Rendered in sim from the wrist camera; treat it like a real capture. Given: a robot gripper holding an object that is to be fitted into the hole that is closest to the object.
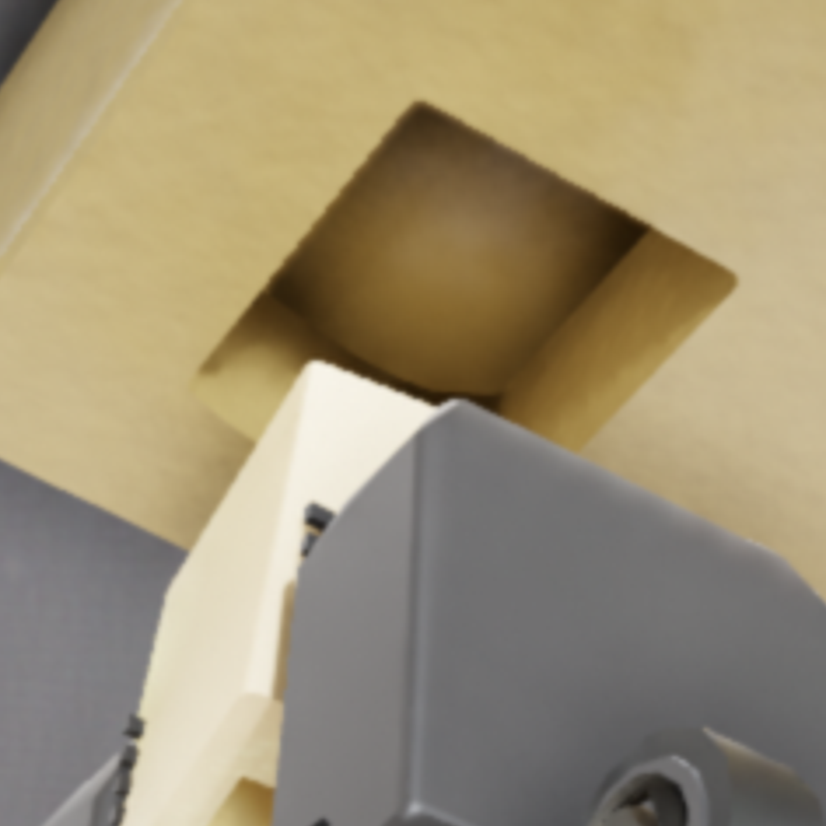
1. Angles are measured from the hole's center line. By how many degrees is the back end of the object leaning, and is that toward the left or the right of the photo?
3.8°, toward the left.
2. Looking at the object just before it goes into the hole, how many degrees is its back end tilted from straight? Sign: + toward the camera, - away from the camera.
-4.2°
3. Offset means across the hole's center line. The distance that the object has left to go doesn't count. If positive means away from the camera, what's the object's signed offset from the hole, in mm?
+4.5 mm
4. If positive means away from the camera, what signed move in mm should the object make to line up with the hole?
-4.5 mm
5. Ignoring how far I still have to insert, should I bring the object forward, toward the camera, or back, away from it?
I should bring it forward.
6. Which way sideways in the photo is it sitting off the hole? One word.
left
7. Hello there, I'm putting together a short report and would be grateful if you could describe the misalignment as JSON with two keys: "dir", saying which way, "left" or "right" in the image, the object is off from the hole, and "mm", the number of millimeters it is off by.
{"dir": "left", "mm": 1.9}
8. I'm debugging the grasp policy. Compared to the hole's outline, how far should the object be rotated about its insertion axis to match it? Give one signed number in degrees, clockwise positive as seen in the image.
8.5°
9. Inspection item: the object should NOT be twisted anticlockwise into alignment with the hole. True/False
True
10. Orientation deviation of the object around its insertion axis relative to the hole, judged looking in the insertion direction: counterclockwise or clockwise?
counterclockwise
